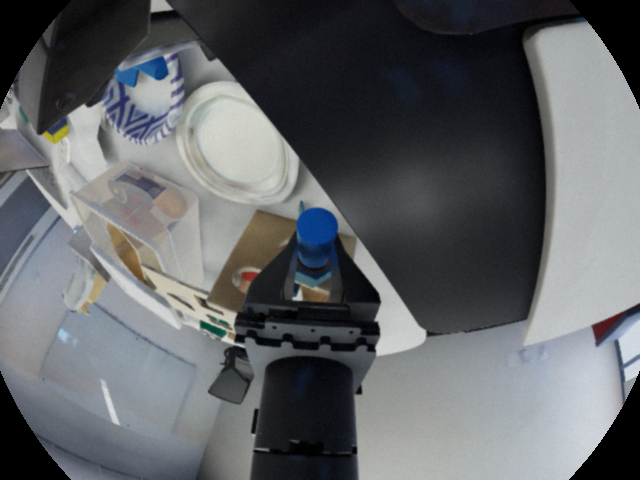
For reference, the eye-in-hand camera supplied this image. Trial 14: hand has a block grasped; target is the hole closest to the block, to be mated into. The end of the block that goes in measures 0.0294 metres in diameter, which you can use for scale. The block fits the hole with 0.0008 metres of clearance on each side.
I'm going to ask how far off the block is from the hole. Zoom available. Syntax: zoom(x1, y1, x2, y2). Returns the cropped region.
zoom(250, 170, 380, 300)
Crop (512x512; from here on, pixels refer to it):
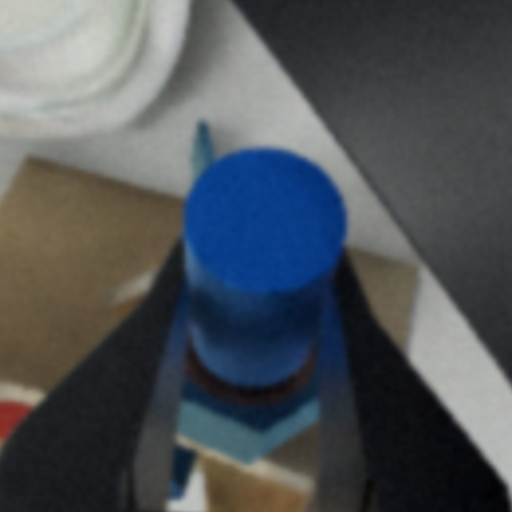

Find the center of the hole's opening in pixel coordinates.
(244, 341)

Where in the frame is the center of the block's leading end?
(253, 328)

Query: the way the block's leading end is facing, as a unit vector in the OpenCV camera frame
[-0.06, 0.38, 0.92]

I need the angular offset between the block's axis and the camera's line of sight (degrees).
19 degrees

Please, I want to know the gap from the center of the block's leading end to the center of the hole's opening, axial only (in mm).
8.7 mm

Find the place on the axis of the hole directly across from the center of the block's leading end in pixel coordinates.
(252, 321)

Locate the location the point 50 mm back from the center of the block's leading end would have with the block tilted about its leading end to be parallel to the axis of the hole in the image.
(306, 184)

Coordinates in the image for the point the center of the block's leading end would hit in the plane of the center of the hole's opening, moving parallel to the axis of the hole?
(245, 348)

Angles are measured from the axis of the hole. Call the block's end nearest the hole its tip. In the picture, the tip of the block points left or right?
right

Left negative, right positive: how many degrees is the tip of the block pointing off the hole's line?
5°

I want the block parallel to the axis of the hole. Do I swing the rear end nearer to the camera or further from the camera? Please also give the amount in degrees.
further, 18 degrees

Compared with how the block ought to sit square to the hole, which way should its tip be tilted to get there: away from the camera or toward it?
Toward it
